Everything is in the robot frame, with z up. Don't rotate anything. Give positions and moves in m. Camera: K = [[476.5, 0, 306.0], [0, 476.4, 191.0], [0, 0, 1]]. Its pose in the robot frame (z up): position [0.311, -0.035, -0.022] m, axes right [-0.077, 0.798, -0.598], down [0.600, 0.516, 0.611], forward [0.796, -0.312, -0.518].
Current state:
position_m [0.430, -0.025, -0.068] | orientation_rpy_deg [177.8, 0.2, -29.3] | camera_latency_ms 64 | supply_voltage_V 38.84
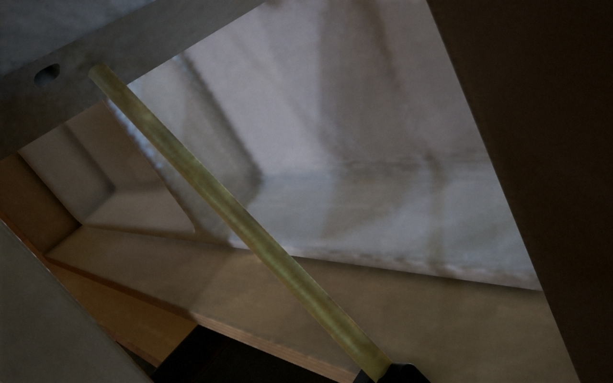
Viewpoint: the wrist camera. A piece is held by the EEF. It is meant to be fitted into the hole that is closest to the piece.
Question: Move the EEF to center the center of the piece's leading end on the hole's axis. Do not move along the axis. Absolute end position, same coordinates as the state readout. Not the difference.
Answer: [0.426, -0.023, -0.058]
